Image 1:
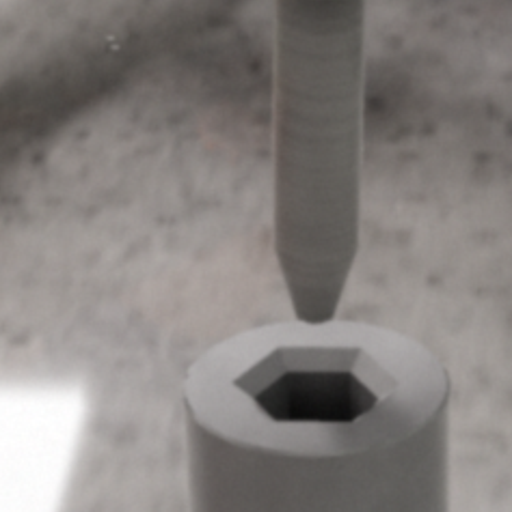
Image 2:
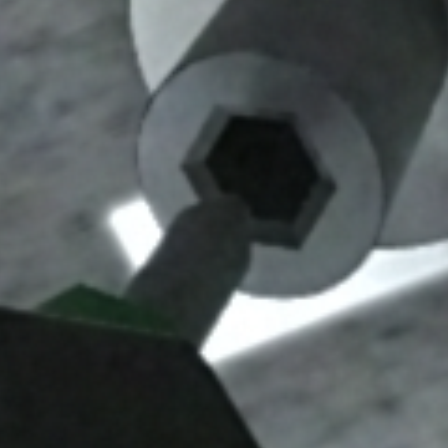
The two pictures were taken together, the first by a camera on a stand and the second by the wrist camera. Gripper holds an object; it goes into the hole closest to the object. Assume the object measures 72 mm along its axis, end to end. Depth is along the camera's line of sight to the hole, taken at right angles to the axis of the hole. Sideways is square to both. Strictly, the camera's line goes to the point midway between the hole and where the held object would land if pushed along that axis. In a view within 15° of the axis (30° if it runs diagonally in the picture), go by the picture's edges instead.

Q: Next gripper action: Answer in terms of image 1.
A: It's lined up and straight, so slide it straight in.
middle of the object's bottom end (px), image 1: x=314, y=316
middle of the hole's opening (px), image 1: x=315, y=383
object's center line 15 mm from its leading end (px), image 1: x=317, y=152
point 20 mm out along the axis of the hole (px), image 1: x=310, y=164
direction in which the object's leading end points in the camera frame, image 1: [0.01, 0.82, 0.58]
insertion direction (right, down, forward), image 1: [0.04, 0.83, 0.55]
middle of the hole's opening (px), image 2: x=258, y=176
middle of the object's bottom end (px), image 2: x=232, y=210
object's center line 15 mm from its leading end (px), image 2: x=179, y=293
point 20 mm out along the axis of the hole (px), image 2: x=190, y=292
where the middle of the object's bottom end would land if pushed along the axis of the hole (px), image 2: x=250, y=179
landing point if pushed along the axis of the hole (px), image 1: x=316, y=379
